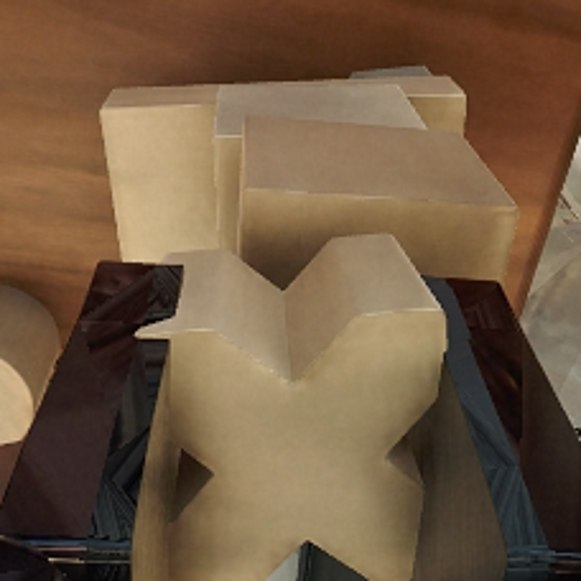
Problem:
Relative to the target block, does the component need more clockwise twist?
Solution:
Yes.
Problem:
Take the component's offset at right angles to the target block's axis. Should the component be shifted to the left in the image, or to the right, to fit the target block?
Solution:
It should be shifted to the right.
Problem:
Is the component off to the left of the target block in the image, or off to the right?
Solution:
It's off to the left.
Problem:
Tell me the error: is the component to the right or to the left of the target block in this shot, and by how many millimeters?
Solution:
To the left, 8.9 millimeters
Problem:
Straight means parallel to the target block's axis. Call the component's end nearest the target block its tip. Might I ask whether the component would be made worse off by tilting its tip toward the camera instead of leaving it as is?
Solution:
No
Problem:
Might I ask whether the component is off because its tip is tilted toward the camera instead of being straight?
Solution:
No
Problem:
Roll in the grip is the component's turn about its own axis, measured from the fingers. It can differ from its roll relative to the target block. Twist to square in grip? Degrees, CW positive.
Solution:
+9°
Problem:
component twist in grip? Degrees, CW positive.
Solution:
-9°
